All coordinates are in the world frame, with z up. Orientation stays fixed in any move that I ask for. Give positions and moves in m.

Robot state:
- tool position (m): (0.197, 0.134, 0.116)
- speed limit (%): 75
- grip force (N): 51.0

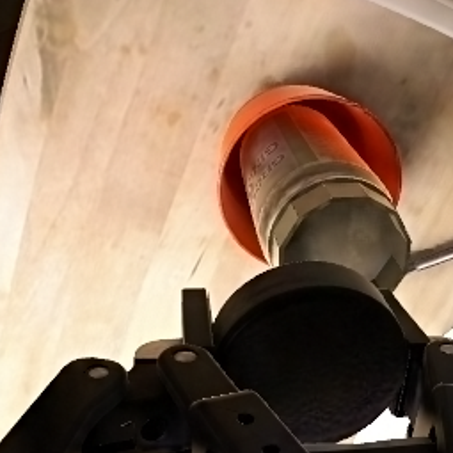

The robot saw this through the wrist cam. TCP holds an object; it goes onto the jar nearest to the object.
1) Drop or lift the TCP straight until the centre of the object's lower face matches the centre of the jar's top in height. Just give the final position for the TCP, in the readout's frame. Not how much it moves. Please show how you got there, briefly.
Now at (0.197, 0.134, 0.116)
Move by (0.000, 0.000, -0.032)
x: 0.197 + 0.000 = 0.197
y: 0.134 + 0.000 = 0.134
z: 0.116 - 0.032 = 0.084
Answer: (0.197, 0.134, 0.084)
